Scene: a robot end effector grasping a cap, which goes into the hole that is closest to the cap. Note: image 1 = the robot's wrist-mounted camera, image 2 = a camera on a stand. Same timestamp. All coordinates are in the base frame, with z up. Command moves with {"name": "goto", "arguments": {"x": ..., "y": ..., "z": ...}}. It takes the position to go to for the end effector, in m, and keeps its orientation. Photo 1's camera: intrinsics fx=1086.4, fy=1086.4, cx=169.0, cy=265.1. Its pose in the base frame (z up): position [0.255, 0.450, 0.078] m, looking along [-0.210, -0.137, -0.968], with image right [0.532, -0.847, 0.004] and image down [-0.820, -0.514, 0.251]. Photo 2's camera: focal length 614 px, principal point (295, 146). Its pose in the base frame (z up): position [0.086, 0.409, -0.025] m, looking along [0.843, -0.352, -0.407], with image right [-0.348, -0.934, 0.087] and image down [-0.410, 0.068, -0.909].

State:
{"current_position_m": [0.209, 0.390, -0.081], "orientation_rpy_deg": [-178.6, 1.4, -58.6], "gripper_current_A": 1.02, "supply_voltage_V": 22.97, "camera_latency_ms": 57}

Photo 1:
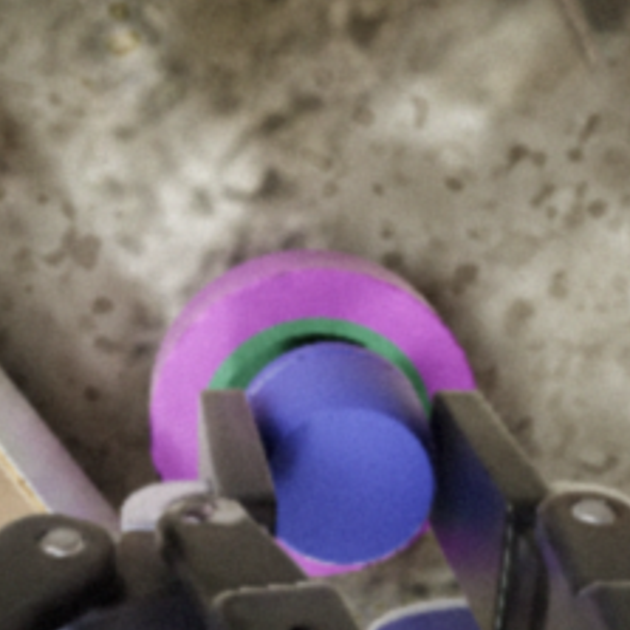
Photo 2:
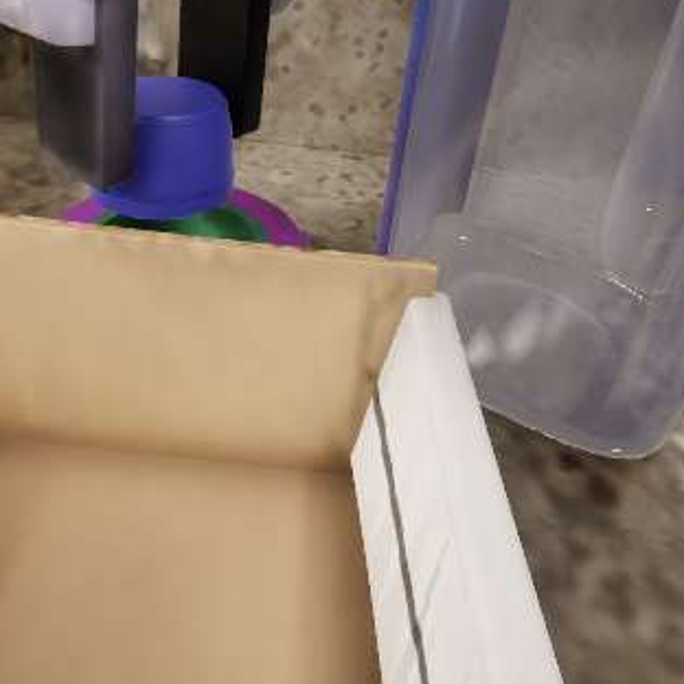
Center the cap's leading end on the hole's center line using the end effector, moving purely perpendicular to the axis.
{"name": "goto", "arguments": {"x": 0.205, "y": 0.388, "z": -0.081}}
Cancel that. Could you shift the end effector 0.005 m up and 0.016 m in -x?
{"name": "goto", "arguments": {"x": 0.193, "y": 0.390, "z": -0.076}}
